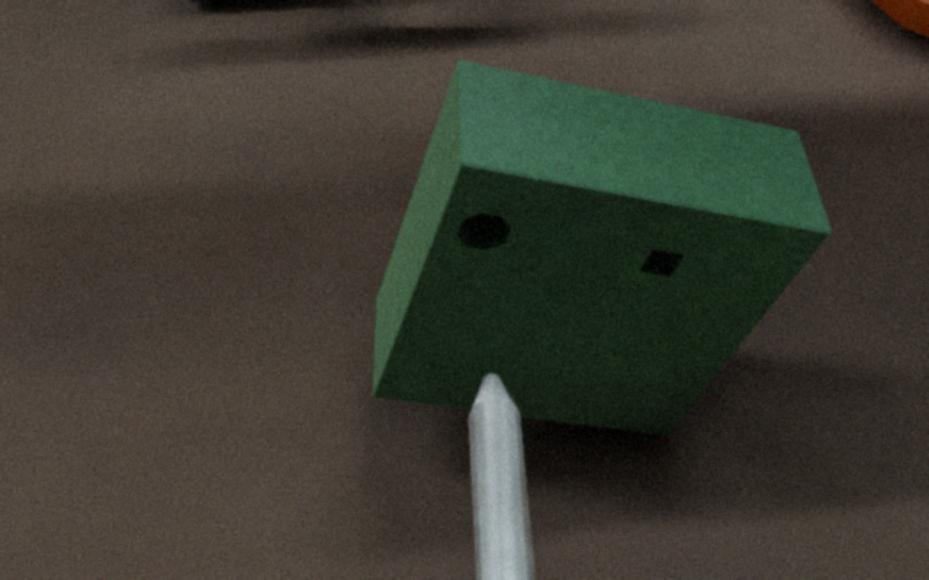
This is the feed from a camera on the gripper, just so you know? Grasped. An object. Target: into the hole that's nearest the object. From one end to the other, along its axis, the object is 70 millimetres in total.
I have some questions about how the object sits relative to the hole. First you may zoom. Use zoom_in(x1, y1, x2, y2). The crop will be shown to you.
zoom_in(140, 30, 690, 580)
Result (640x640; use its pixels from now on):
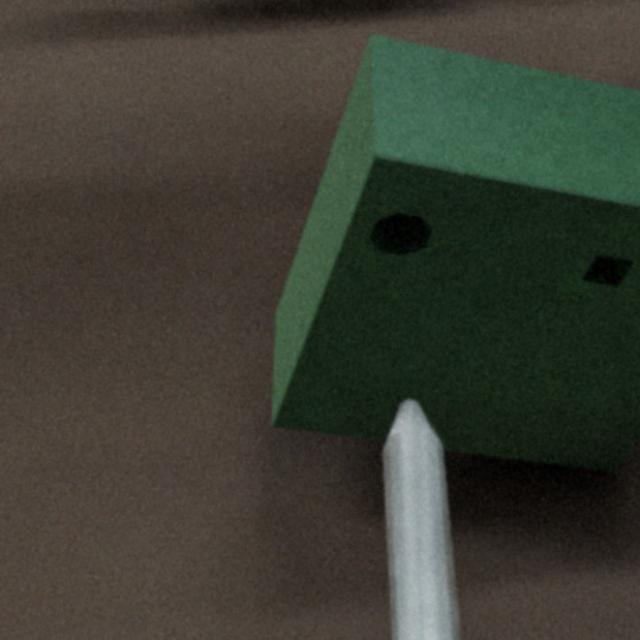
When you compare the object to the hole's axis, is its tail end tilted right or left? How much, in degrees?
1° right
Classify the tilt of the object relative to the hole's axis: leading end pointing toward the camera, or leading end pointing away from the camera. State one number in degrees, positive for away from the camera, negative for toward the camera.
+4
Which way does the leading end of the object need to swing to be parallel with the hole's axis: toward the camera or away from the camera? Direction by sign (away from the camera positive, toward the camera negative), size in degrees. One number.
-4
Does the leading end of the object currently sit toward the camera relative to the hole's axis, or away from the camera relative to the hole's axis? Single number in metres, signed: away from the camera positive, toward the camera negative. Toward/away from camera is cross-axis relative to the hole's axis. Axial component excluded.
-0.003
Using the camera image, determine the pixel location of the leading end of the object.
(409, 404)
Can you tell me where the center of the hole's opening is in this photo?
(400, 234)
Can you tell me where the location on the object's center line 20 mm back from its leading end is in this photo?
(418, 536)
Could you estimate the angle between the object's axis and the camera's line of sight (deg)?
51
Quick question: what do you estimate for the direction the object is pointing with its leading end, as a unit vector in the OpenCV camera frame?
[-0.04, -0.72, 0.69]
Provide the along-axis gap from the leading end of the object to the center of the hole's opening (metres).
0.032
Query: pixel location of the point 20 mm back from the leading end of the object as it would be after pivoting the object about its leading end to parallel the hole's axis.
(416, 543)
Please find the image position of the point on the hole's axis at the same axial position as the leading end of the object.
(409, 416)
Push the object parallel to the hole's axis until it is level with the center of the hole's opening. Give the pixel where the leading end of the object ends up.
(400, 222)
